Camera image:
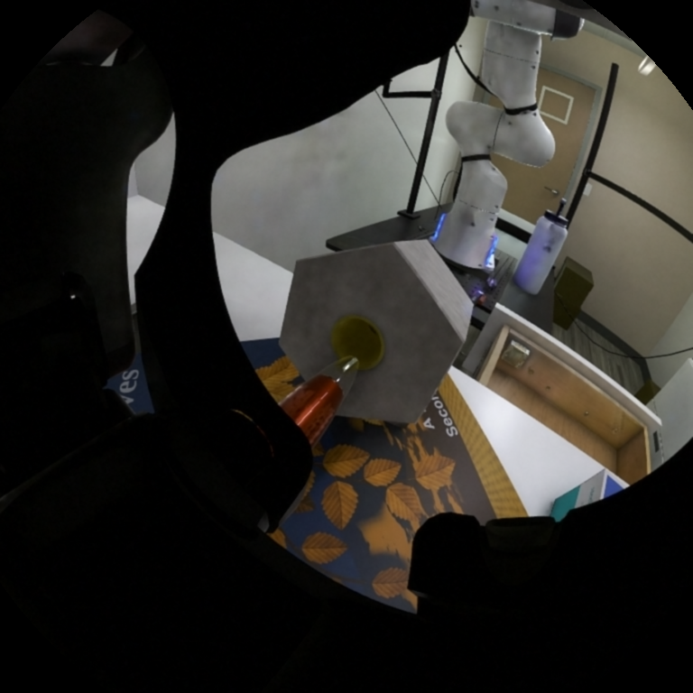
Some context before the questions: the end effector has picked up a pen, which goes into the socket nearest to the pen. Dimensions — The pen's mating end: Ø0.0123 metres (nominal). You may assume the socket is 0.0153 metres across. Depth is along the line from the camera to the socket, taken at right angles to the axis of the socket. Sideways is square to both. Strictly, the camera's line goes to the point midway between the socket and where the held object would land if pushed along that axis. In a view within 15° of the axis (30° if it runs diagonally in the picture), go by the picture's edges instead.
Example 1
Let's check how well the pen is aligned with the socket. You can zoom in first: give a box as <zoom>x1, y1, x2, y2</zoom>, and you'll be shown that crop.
<zoom>270, 270, 430, 430</zoom>
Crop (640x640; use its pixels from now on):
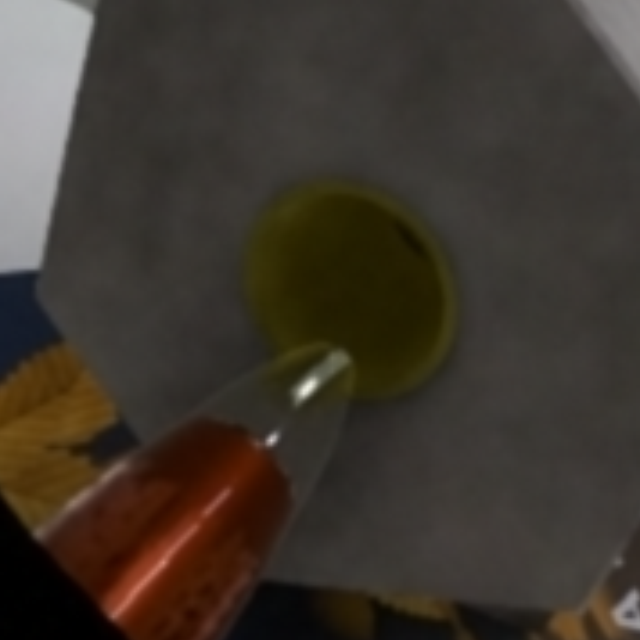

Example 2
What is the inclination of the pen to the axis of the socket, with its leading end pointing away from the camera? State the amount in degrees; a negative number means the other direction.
-7

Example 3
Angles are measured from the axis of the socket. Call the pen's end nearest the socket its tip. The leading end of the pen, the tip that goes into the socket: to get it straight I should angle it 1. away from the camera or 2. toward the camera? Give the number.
1

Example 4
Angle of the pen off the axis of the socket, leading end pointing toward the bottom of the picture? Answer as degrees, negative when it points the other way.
-4

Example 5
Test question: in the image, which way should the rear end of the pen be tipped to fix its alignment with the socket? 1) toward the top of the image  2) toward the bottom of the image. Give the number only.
1

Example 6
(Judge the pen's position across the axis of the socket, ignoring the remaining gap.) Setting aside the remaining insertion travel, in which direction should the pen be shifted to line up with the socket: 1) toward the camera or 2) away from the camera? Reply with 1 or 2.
1

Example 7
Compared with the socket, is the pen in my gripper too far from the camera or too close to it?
It's too far from the camera.

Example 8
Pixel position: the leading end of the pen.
[333, 362]

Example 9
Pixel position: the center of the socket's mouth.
[345, 293]

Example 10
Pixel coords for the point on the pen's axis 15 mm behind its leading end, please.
[228, 478]

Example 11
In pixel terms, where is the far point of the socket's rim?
[283, 349]

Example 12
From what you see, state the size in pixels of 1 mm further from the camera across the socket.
11.5

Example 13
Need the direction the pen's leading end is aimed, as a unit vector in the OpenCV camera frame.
[0.47, -0.47, 0.74]

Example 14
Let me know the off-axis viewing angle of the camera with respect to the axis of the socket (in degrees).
33

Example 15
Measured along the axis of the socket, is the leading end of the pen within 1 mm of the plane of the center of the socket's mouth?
Yes

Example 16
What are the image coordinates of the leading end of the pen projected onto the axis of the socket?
[342, 296]

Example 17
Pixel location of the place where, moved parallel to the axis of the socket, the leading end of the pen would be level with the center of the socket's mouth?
[336, 358]

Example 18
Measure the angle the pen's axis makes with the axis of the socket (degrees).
8
